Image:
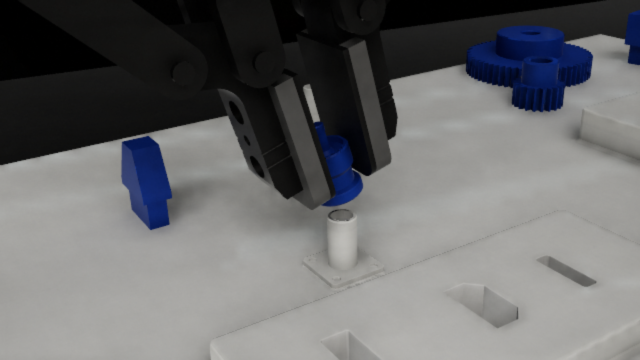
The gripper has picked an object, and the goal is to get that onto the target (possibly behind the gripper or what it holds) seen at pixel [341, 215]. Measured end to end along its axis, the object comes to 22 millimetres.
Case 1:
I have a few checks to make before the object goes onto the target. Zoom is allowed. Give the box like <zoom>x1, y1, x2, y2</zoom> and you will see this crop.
<zoom>240, 80, 430, 270</zoom>
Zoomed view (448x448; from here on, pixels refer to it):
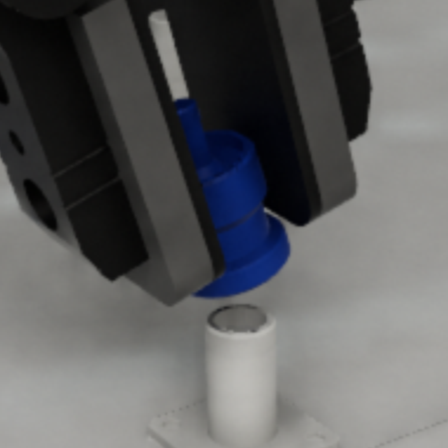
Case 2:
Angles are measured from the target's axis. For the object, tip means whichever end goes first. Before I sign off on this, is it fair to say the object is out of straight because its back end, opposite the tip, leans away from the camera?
No
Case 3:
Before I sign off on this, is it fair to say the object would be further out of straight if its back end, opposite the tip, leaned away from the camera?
No
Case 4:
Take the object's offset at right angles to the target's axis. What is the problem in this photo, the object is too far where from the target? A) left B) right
A
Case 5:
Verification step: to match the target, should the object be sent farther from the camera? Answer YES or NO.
NO
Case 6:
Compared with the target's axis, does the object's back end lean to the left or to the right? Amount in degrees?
Left, 15°
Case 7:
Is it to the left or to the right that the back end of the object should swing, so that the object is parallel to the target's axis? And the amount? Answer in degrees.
Right, 15°
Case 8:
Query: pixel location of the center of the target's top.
(240, 319)
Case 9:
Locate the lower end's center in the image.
(232, 265)
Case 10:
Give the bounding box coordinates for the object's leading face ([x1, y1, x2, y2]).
[174, 231, 291, 300]
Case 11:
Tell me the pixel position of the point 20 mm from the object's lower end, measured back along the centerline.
(184, 117)
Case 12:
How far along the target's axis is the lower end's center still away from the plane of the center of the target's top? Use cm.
0.61 cm
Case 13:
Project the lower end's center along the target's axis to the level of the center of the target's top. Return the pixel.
(233, 311)
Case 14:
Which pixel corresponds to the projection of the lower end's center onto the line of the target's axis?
(239, 272)
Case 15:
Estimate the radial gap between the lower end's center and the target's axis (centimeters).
0.21 cm
